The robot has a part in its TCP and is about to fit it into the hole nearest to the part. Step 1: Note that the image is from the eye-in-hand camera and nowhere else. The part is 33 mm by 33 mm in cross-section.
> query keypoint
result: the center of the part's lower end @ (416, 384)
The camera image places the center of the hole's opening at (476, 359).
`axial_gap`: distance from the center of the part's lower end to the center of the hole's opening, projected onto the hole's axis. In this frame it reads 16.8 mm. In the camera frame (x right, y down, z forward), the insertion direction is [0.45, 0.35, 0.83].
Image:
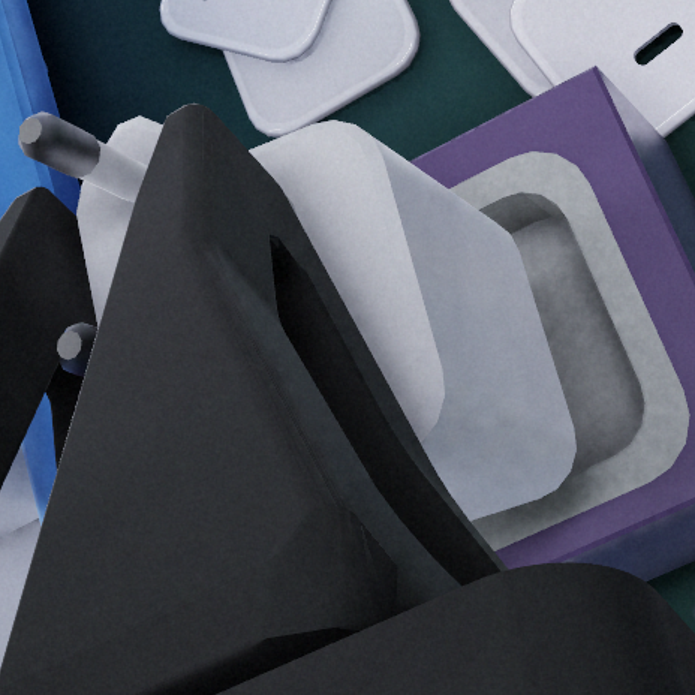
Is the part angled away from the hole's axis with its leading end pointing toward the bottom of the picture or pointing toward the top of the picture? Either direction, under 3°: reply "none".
none

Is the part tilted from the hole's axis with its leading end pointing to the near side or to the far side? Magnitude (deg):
1° to the far side

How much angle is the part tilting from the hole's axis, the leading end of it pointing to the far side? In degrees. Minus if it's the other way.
+1

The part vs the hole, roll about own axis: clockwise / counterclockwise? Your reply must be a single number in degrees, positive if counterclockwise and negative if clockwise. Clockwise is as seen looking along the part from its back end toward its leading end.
-6

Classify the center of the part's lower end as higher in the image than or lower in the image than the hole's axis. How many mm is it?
5.8 mm lower

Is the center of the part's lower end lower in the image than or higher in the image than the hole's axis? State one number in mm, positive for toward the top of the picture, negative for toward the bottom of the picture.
-5.8

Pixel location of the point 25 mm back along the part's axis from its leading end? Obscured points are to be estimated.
(330, 349)

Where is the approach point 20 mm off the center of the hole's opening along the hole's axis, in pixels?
(416, 328)

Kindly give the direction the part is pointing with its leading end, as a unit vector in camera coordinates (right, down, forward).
[0.43, 0.33, 0.84]

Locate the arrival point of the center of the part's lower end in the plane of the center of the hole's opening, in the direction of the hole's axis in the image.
(467, 406)

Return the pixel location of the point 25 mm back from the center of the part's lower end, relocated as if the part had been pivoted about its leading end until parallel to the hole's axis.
(326, 345)

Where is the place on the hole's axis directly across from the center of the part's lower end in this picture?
(426, 334)
